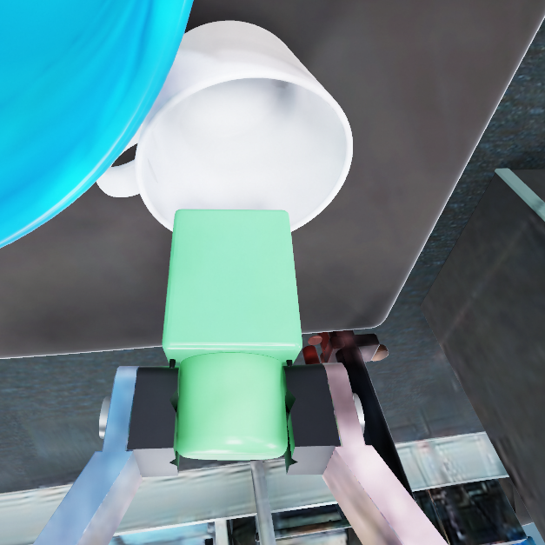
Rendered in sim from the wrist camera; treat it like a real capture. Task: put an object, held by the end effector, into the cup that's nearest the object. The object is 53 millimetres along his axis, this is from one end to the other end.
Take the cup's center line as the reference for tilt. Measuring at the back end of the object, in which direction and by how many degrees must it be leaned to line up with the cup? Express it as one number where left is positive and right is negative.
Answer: -9°
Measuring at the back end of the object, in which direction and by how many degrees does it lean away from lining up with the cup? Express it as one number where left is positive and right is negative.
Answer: +9°
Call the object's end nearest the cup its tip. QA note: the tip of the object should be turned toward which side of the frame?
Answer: Left
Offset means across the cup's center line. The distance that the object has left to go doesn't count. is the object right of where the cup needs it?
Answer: no
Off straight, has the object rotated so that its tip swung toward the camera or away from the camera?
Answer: Toward the camera
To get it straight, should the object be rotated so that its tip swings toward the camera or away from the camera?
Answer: Away from the camera
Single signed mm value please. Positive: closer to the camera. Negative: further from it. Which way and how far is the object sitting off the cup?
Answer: -19.1
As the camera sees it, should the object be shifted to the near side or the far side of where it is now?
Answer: the near side
